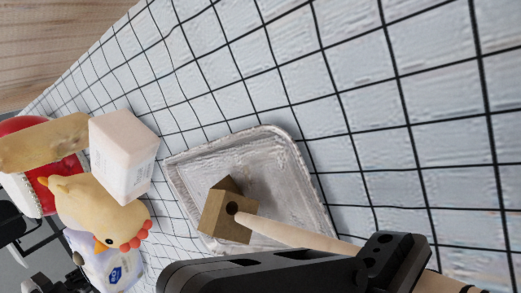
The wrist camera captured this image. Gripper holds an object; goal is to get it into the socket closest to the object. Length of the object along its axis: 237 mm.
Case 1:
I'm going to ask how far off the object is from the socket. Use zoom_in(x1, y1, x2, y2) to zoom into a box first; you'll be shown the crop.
zoom_in(210, 160, 310, 260)
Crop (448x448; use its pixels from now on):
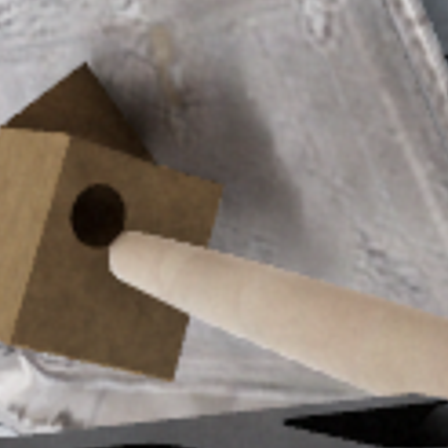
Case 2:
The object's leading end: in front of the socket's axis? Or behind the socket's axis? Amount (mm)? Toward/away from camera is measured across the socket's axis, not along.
3.3 mm behind
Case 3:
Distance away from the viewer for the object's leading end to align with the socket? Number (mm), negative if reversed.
-3.3
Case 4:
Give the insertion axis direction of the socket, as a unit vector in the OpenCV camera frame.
[-0.54, 0.09, 0.84]
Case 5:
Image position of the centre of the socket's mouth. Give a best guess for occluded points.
(99, 215)
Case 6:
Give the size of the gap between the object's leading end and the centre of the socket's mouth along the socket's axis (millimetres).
14.0
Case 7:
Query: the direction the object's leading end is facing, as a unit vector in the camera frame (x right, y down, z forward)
[-0.44, 0.09, 0.89]
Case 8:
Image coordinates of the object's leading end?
(130, 255)
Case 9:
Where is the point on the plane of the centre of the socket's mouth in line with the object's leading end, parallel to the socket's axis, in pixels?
(103, 248)
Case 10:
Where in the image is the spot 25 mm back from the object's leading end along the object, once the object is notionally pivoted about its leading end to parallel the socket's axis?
(185, 270)
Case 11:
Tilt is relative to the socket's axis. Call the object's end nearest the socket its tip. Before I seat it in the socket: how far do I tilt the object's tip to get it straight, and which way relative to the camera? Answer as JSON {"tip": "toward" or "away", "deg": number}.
{"tip": "toward", "deg": 6}
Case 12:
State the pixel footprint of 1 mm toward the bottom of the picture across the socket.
4.2
